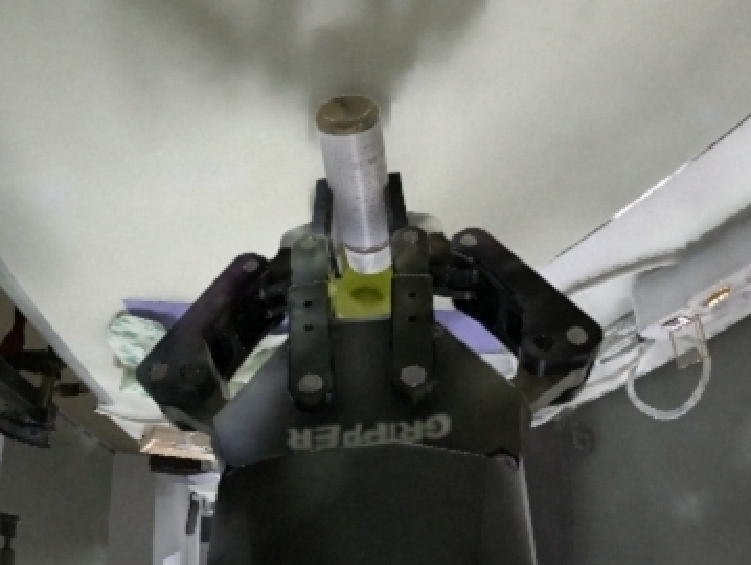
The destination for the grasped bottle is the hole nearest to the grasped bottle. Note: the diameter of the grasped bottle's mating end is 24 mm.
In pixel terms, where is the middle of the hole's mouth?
(368, 280)
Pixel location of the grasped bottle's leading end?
(370, 257)
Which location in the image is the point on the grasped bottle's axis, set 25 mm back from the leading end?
(364, 216)
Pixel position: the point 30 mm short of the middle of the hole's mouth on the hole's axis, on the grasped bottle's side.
(370, 249)
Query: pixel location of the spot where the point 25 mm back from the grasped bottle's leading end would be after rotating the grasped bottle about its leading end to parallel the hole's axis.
(373, 227)
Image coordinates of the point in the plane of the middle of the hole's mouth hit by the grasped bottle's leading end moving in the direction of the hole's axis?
(368, 280)
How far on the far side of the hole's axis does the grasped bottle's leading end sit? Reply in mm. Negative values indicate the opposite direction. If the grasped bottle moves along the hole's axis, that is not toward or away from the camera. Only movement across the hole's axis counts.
0.2
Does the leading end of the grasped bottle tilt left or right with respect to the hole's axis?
right
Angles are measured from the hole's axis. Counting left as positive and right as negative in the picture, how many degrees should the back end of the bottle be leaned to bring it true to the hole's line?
-9.5°
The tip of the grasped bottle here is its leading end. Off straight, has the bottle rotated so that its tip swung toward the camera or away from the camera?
Toward the camera
